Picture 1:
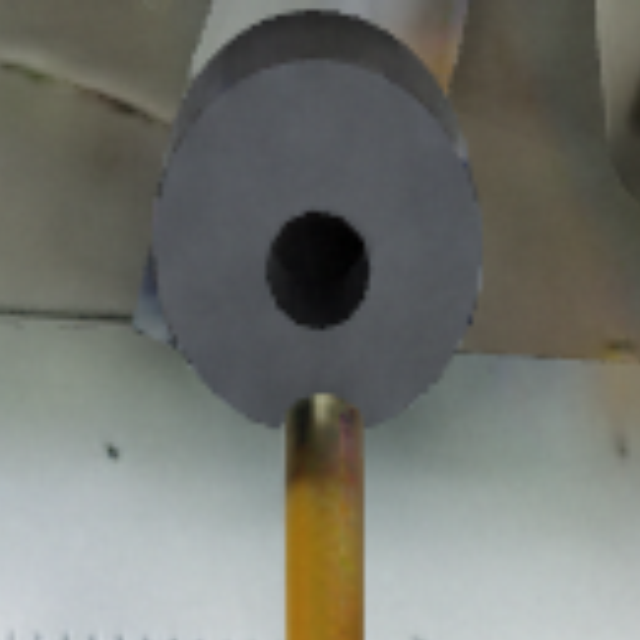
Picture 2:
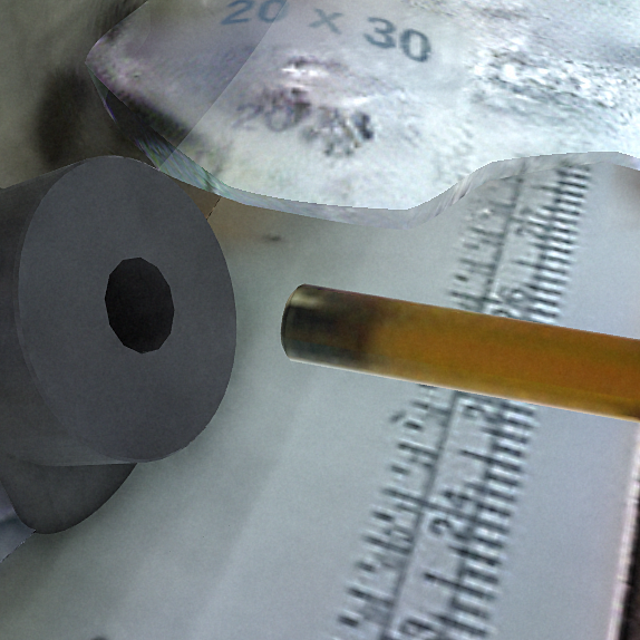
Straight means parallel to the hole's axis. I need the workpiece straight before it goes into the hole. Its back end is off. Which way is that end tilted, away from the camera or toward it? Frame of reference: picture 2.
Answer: Away from the camera.
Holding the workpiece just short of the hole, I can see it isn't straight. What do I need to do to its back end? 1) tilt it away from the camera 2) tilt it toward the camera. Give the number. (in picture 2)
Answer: 2
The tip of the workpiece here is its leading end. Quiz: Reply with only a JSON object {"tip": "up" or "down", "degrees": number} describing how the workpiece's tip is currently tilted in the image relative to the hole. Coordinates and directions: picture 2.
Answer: {"tip": "up", "degrees": 18.6}
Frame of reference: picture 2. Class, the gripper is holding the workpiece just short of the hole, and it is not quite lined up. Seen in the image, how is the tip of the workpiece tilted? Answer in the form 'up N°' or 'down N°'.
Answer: up 18.6°
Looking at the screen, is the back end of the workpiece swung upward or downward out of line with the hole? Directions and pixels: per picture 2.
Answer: downward
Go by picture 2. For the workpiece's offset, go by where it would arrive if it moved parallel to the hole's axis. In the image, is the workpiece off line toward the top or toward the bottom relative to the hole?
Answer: Toward the bottom
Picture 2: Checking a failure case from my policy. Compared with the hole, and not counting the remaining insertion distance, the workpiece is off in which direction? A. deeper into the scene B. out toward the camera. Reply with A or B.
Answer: A
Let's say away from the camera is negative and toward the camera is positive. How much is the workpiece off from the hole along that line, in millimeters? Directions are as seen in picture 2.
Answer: -6 mm
